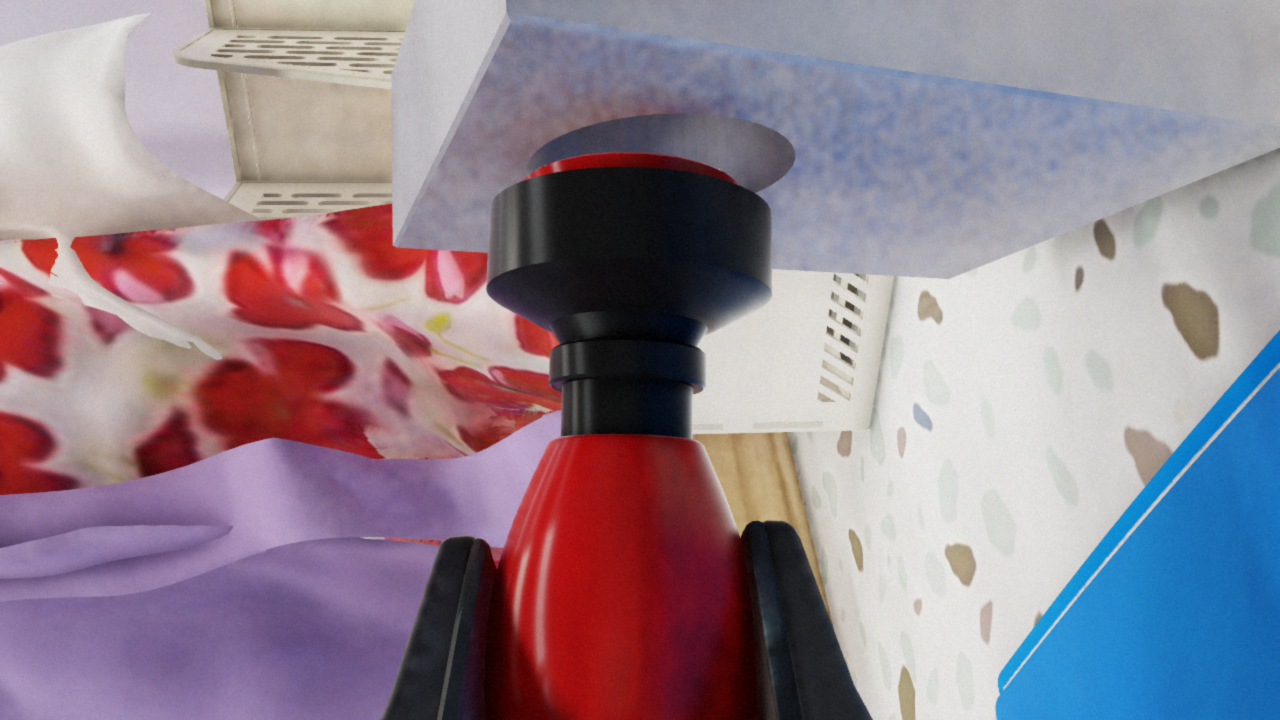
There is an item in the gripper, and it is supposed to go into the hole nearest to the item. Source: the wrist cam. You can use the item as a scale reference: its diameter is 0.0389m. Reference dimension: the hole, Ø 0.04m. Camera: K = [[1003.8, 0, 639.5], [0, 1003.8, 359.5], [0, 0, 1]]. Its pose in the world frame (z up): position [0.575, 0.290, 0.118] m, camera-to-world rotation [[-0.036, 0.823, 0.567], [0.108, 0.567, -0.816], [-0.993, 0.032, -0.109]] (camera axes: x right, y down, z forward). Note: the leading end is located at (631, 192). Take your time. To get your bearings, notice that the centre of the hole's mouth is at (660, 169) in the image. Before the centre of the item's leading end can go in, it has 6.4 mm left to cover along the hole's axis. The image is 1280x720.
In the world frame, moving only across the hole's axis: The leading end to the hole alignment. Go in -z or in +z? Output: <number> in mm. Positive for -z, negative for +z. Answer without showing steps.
+5.5
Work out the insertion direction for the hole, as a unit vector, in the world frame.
[-0.71, -0.71, 0.00]
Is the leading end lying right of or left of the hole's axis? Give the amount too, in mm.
4.4 mm left
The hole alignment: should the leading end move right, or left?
Right
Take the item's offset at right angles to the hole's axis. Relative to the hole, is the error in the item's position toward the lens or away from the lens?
Toward the lens
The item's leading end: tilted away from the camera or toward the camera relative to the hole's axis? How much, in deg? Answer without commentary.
0°
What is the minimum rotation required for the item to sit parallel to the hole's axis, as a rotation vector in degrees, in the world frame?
[-3, 3, 0]
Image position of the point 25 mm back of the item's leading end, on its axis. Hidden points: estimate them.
(627, 368)
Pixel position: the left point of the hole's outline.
(527, 177)
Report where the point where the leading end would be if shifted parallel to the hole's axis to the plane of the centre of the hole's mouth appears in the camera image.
(629, 149)
